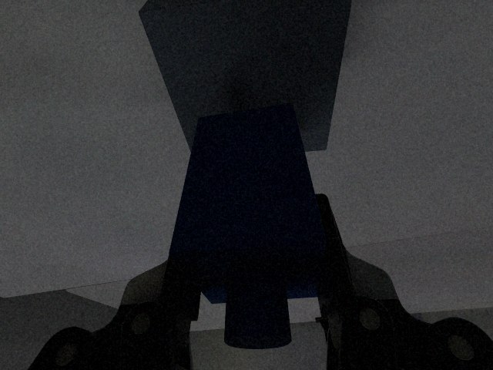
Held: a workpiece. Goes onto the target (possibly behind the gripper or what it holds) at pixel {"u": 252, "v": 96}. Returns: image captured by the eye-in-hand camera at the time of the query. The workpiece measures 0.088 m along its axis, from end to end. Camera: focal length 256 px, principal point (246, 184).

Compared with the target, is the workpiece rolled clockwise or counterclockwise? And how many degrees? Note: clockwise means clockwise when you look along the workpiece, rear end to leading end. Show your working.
Across its leading end, its midline runs from (211, 153) to (295, 141)
Matched to the target, that would run from (210, 150) to (295, 143)
So it's rolled about 4° counterclockwise
Final answer: 4° counterclockwise

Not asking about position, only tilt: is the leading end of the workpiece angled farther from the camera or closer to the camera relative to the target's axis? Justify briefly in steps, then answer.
If it were straight, the workpiece would be seen about 42° from end-on
It's seen about 39° from end-on
Its rear end leans 42 - 39 = 3° closer to the camera, so its leading end points farther from the camera
Final answer: Farther

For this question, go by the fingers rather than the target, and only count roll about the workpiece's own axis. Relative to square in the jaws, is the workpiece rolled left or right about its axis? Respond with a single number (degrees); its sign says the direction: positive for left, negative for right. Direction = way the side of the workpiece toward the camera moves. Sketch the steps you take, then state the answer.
Across its leading end, its midline runs from (211, 153) to (295, 141)
Square in the fingers, that would run from (210, 150) to (295, 144)
So it's rolled about 5° left
Final answer: +5

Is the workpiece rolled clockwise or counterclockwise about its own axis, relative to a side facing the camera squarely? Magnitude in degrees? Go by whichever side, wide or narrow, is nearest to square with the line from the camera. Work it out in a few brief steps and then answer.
Across its leading end, its midline runs from (211, 153) to (295, 141)
Square to the camera, that would run from (209, 148) to (294, 145)
So it's rolled about 8° counterclockwise
Final answer: 8° counterclockwise

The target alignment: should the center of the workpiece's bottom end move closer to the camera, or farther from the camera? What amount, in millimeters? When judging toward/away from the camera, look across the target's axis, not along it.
14.0 mm closer

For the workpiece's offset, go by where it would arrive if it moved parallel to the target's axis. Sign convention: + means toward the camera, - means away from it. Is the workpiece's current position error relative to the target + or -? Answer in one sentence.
The error is -.
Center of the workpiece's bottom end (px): (252, 147)
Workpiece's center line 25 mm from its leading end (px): (253, 182)

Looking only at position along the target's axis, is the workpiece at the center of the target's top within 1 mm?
No
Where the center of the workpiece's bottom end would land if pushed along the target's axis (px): (251, 117)
